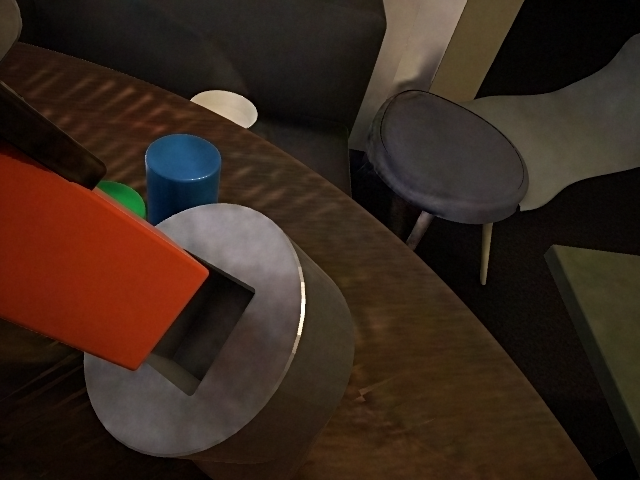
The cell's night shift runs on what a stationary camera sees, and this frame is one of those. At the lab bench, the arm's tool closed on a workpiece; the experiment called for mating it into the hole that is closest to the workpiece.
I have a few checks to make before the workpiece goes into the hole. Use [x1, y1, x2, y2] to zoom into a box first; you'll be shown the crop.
[0, 110, 370, 480]
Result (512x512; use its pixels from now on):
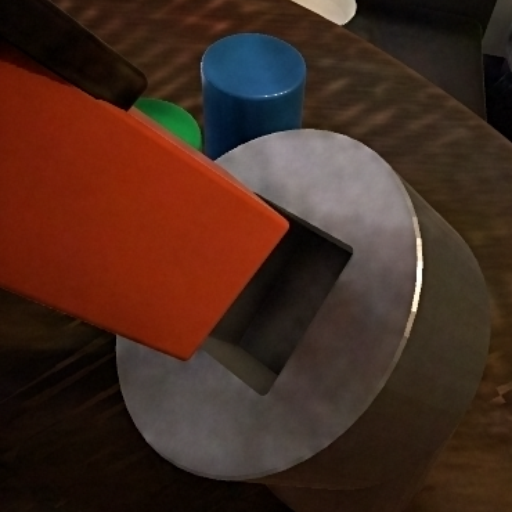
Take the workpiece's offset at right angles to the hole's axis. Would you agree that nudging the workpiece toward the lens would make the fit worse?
No
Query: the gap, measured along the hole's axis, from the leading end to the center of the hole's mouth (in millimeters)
13 mm
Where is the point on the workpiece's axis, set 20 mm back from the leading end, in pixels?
[120, 209]
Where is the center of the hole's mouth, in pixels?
[256, 285]
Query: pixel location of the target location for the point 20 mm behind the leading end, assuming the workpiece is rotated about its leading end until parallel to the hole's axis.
[130, 220]
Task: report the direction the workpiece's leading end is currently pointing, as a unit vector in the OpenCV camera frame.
[0.52, 0.49, 0.70]
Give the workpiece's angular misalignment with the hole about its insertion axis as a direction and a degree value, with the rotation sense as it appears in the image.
clockwise 6 deg
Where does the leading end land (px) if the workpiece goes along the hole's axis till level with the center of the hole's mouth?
[251, 279]
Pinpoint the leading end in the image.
[209, 258]
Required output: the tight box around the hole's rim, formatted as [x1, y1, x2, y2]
[164, 189, 356, 398]
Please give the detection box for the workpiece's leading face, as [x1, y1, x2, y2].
[134, 170, 294, 366]
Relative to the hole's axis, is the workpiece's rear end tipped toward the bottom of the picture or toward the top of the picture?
Up
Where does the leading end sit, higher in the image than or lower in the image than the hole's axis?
Higher
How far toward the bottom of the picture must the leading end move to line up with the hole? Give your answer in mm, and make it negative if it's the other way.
1
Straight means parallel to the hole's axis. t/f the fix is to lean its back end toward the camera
true
